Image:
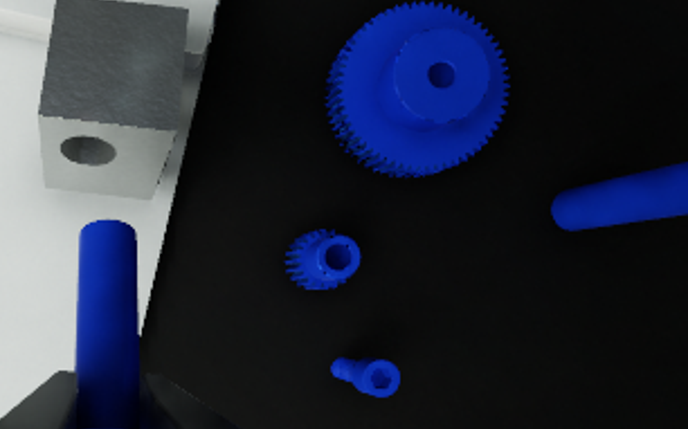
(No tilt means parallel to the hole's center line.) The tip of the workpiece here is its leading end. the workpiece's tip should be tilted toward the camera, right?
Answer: yes

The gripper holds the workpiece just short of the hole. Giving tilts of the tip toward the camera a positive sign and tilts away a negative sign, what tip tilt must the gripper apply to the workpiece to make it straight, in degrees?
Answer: +13.5°

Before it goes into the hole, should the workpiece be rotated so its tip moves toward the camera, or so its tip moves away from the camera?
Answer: It should be rotated so its tip moves toward the camera.

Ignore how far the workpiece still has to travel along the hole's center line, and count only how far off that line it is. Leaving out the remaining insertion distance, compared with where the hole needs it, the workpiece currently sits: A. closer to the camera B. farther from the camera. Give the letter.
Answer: A

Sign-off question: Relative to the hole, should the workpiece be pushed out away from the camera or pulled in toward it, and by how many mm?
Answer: Out away from the camera, 21 mm

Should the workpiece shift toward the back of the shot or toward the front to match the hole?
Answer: Toward the back

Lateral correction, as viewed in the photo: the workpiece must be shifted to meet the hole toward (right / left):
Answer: Left

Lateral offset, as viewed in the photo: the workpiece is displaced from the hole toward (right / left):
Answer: Right

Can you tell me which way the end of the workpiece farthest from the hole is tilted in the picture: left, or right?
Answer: Right

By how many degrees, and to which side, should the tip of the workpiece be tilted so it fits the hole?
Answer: 4.9° to the right

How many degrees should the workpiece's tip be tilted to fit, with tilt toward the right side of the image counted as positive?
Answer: 4.9°
